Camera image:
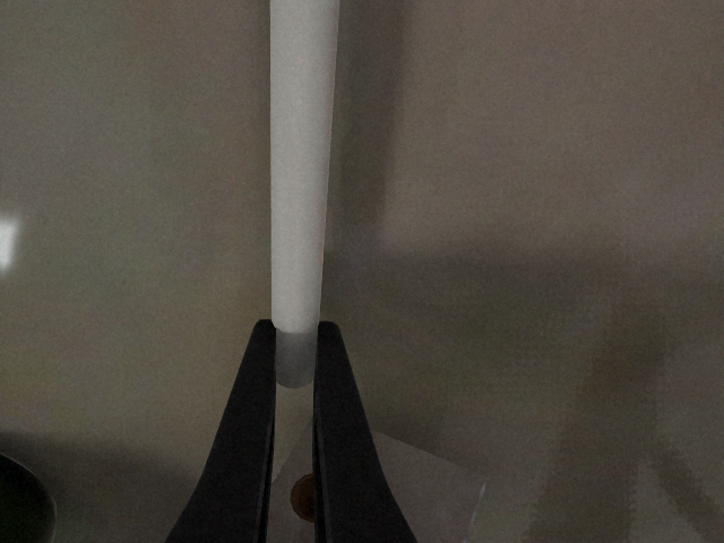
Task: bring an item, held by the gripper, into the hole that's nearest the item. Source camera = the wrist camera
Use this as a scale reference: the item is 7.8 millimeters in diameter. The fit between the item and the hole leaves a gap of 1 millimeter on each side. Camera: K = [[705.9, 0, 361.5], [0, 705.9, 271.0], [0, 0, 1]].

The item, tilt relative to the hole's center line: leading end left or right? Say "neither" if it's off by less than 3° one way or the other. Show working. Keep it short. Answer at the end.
Leading end at (294, 373)
50 mm back along its center line: (301, 137)
If it were straight, that would be at (296, 136)
The difference has a component of 4.3 px right
At about 7.6 px/mm, that's 4.3 / 7.6 = 0.6 mm
Its rear end leans asin(0.6 / 50) = 1° that way, so its leading end points left
=> neither
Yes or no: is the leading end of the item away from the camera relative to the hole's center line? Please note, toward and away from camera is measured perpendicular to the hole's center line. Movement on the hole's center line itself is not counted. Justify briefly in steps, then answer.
Leading end at (294, 373), hole at (317, 497)
Gap along the axis ≈ 38.5 mm
Pushed straight in, it lands at (292, 483)
Its miss has a component of 13.2 px away from the camera
Scale that way ≈ 4.22 px/mm
Offset = 13.2 / 4.22 = 3.1 mm
=> Yes
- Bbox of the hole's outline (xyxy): [294, 476, 340, 518]
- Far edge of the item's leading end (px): (295, 356)
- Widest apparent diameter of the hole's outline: 46 px
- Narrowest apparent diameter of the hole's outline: 42 px
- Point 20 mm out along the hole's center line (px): (320, 445)
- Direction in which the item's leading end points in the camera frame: [-0.08, 0.72, 0.69]
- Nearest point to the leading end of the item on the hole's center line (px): (324, 387)
